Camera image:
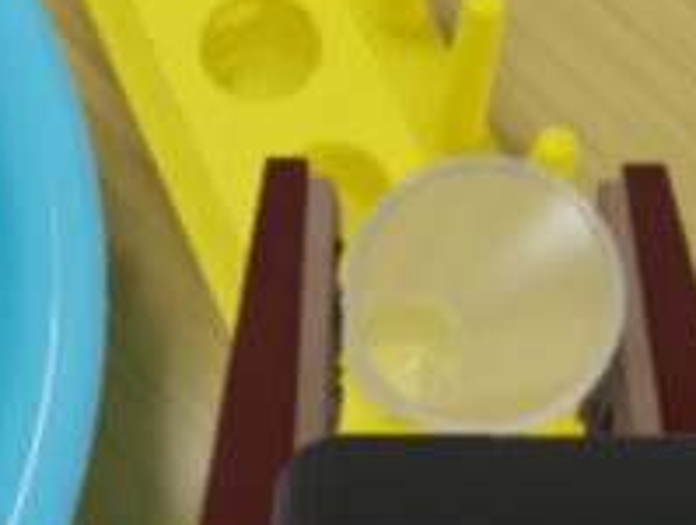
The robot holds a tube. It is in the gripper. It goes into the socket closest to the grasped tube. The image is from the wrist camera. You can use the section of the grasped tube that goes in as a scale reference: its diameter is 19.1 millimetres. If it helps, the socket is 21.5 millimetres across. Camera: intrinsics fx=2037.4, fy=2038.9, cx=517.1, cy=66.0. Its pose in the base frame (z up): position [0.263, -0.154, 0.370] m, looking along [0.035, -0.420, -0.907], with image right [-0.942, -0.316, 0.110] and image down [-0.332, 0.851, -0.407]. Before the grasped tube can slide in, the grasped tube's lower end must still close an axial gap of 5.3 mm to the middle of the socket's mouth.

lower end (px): [407, 355]
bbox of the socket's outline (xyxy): [343, 302, 472, 427]
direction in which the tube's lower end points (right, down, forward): [-0.08, 0.16, 0.98]
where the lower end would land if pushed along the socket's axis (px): [405, 364]
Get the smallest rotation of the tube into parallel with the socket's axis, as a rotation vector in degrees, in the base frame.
[15, 3, 0]
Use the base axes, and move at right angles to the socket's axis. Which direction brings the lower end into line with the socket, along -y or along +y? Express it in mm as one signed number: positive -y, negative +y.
0.1
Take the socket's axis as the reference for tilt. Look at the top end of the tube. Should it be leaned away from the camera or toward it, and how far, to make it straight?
Away from the camera, 15 degrees
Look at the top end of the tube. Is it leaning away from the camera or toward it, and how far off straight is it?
Toward the camera, 15 degrees
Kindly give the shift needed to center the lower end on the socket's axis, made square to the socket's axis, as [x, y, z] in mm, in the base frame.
[-0.3, -0.1, 0.0]
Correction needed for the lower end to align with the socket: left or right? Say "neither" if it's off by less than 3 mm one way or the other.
neither
